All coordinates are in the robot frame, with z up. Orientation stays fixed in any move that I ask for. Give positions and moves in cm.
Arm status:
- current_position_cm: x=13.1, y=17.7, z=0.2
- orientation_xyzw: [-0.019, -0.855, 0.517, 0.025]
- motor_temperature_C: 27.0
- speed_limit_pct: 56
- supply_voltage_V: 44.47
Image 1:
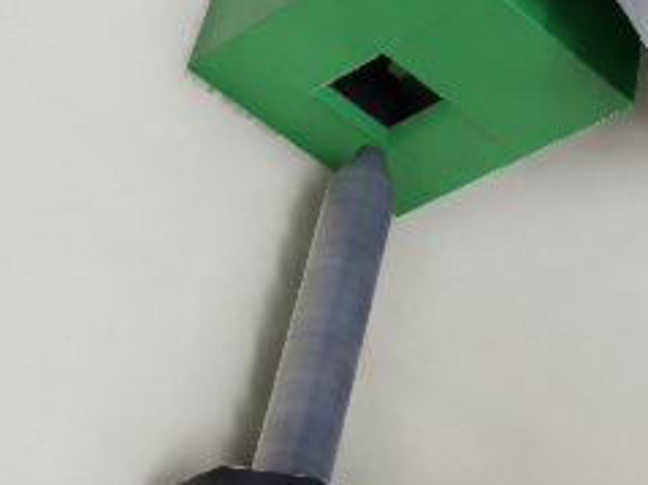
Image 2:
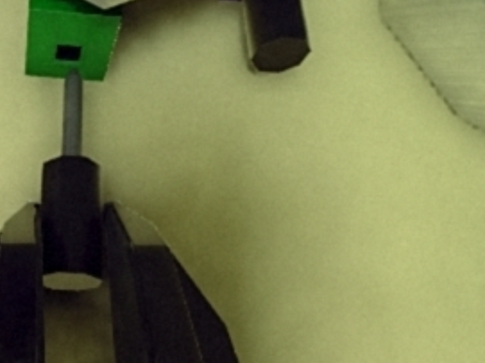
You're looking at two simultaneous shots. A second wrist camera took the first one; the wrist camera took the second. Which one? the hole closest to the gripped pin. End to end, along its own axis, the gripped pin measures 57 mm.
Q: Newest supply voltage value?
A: 44.47 V
